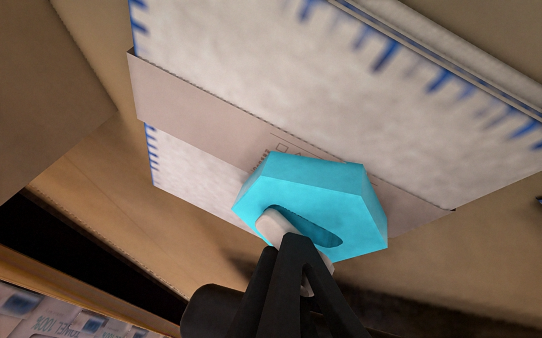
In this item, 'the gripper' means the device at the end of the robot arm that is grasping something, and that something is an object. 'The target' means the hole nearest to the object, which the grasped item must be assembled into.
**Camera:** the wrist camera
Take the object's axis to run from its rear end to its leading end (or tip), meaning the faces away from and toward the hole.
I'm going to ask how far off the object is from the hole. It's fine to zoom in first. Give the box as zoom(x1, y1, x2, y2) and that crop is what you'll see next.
zoom(210, 160, 380, 330)
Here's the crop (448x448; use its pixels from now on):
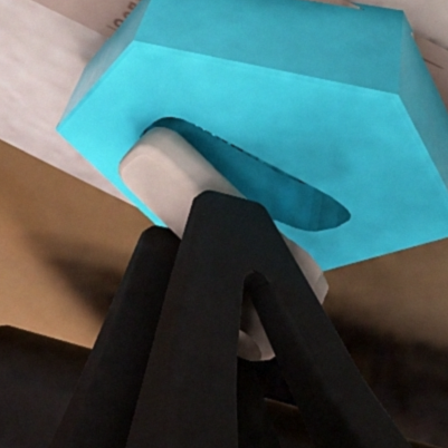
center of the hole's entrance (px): (245, 178)
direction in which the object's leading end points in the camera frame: [0.53, -0.50, 0.68]
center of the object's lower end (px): (230, 212)
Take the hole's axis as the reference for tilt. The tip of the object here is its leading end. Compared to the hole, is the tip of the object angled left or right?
Right.
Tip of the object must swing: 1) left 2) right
1
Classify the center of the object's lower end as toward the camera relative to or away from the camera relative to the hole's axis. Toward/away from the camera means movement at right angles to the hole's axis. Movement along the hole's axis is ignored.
toward
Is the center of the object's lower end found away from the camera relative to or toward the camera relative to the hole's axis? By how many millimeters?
toward, 0.9 mm
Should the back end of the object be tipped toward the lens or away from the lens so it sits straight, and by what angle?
Away from the lens, 11°
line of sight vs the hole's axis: 62°
